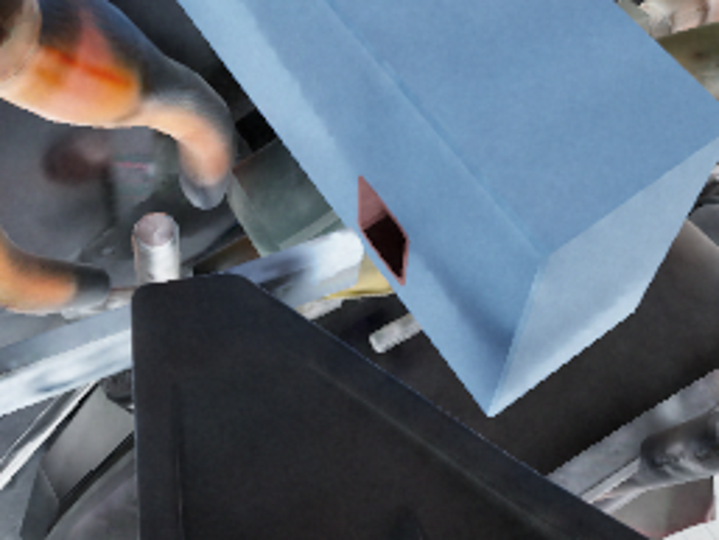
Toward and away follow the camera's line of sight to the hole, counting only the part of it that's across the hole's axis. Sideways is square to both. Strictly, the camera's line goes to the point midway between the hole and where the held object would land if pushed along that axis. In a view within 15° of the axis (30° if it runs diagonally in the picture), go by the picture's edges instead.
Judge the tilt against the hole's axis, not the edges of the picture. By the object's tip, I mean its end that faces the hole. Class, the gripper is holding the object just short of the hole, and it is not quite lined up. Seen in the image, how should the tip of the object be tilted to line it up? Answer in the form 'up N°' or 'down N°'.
up 13°
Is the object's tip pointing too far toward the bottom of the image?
Yes
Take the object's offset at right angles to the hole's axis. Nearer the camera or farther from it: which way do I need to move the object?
Farther from it.
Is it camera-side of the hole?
Yes.
